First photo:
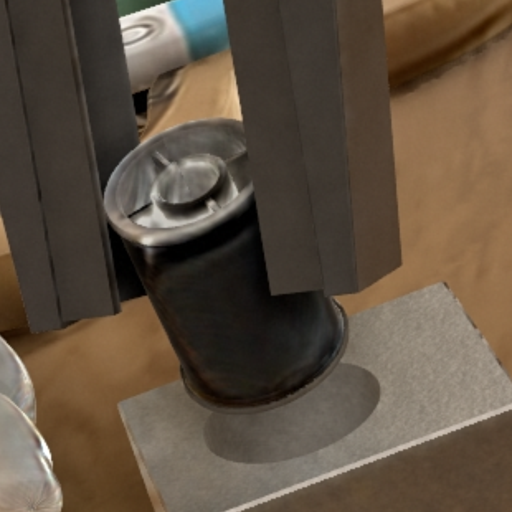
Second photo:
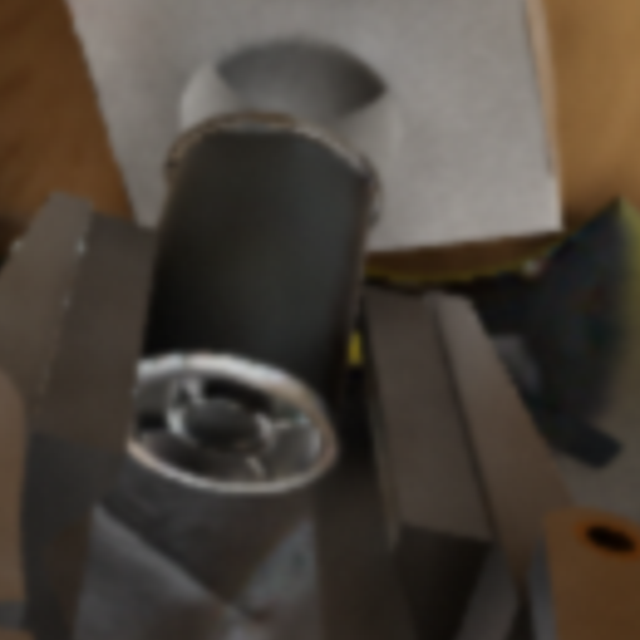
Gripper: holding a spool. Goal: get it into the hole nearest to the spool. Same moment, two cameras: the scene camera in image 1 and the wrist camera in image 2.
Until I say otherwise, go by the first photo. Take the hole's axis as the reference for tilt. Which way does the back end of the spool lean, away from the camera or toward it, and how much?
Toward the camera, 12 degrees.

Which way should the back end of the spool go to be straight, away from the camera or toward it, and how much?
Away from the camera, 12 degrees.

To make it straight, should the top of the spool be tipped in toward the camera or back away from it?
It should be tipped 12 degrees back away from the camera.

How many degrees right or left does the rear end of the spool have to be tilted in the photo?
5° right.

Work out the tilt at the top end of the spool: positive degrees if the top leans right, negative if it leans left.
-5°

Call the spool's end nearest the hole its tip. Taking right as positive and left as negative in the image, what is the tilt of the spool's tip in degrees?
5°

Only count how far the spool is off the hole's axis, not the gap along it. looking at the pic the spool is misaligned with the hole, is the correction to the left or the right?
to the right

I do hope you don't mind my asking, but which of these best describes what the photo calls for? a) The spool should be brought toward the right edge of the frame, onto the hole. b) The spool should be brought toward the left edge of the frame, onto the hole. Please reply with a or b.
a

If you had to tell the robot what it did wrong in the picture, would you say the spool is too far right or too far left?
I'd say it's too far left.
